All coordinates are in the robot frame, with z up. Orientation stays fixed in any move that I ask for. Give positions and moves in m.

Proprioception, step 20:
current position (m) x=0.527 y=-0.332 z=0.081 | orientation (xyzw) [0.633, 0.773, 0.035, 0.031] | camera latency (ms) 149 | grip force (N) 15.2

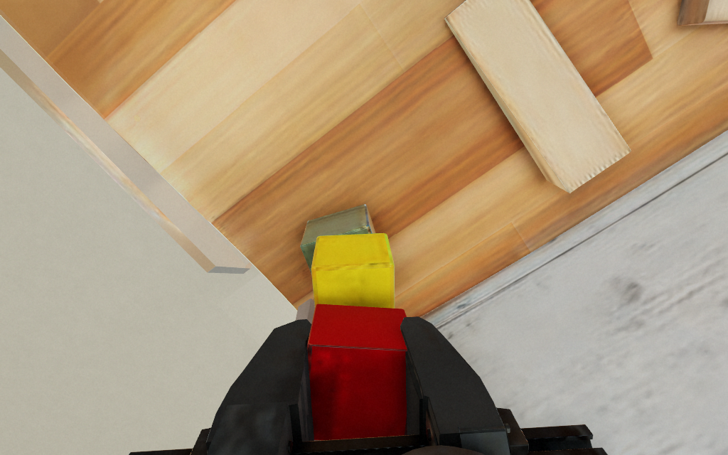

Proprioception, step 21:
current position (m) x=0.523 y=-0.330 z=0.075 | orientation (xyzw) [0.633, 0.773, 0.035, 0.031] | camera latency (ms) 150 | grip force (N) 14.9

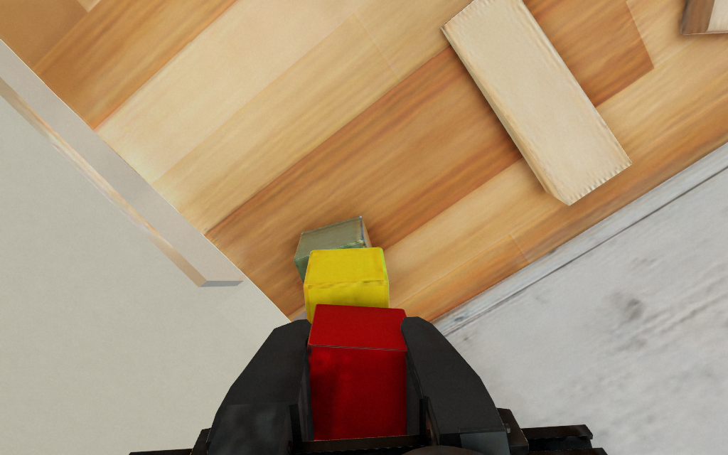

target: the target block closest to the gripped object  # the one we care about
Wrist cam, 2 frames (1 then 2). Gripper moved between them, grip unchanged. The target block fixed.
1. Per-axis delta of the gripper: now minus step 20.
x=-0.004 y=0.002 z=-0.006
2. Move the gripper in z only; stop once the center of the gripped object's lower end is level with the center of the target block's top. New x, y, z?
x=0.523 y=-0.330 z=0.069
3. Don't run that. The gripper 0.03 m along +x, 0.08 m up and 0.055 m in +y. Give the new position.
x=0.553 y=-0.275 z=0.155
